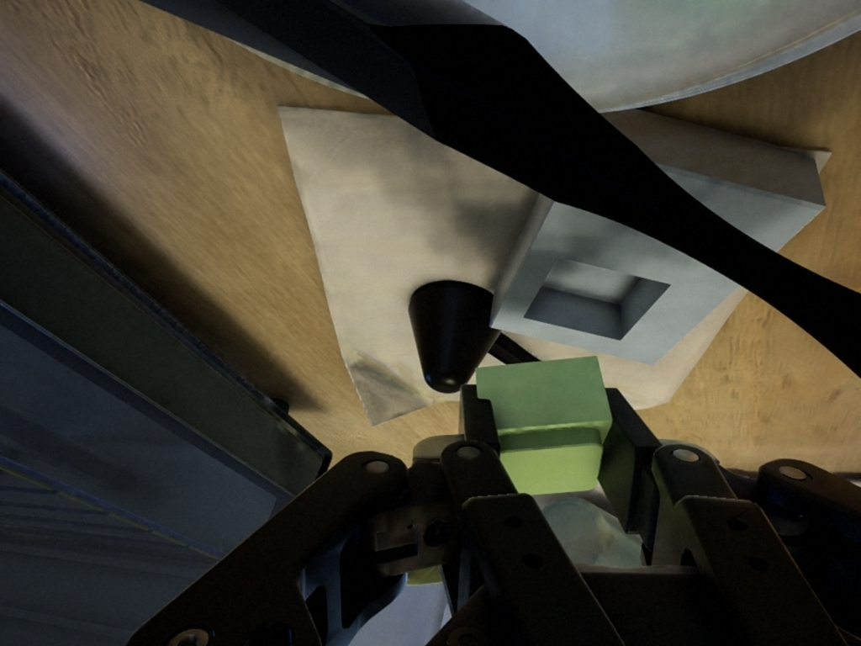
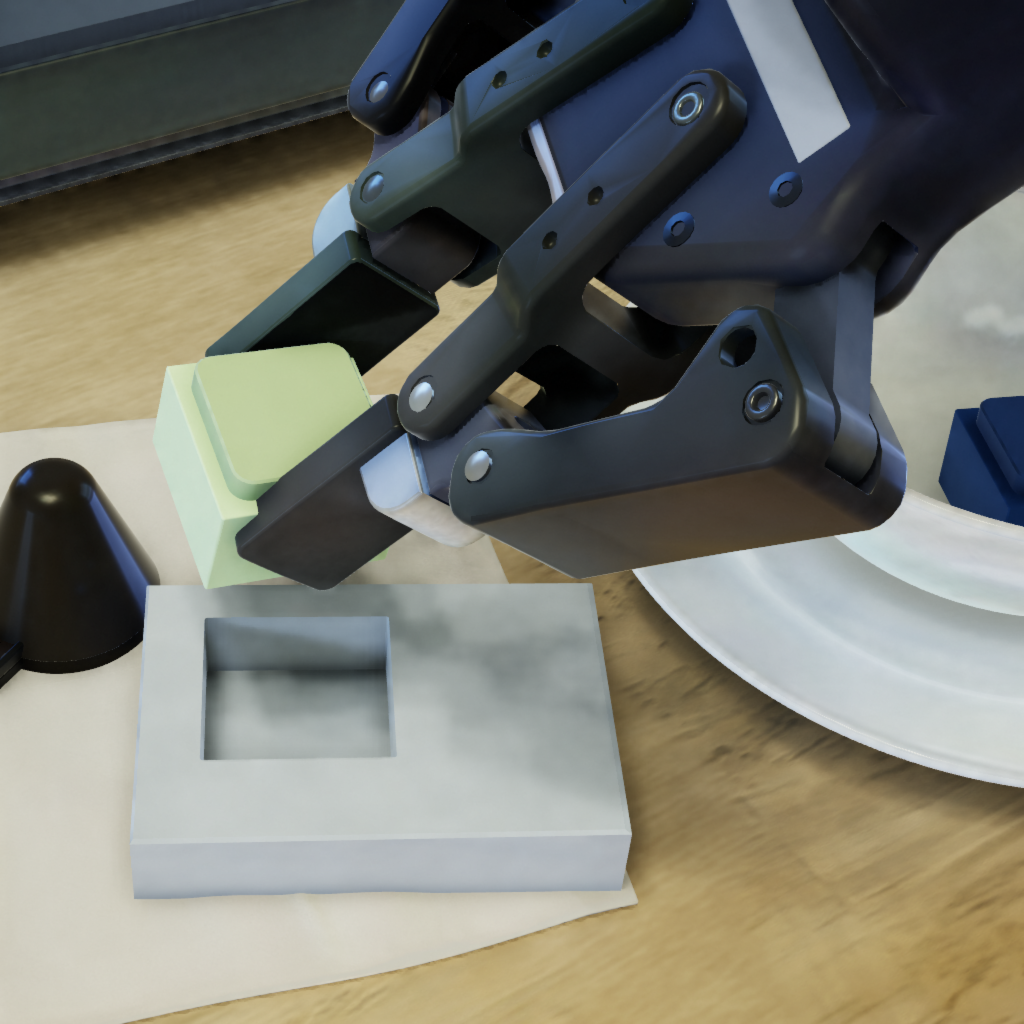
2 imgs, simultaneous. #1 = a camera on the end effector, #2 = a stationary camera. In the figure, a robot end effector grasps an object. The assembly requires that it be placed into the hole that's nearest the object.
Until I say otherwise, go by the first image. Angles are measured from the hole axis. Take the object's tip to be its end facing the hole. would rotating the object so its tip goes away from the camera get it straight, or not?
no

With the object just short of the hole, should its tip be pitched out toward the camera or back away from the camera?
Out toward the camera

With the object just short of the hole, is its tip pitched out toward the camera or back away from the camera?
Back away from the camera

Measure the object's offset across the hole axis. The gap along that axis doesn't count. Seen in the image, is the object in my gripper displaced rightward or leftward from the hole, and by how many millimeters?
Leftward, 14.4 mm

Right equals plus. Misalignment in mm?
-14.4 mm

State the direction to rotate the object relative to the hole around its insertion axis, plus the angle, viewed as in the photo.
clockwise, 18.4°

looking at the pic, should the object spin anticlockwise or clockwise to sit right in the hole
clockwise

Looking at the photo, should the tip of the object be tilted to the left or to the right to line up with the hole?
To the right.

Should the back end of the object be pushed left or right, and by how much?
Left, 11.7°

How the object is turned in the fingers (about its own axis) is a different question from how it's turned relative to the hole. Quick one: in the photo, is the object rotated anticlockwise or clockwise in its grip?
It's rotated anticlockwise in its grip.

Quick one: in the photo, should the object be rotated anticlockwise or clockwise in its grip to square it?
It should be rotated clockwise in its grip.

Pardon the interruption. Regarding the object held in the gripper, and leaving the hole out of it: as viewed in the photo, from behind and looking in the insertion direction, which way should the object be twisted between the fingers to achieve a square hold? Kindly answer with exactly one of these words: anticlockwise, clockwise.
clockwise
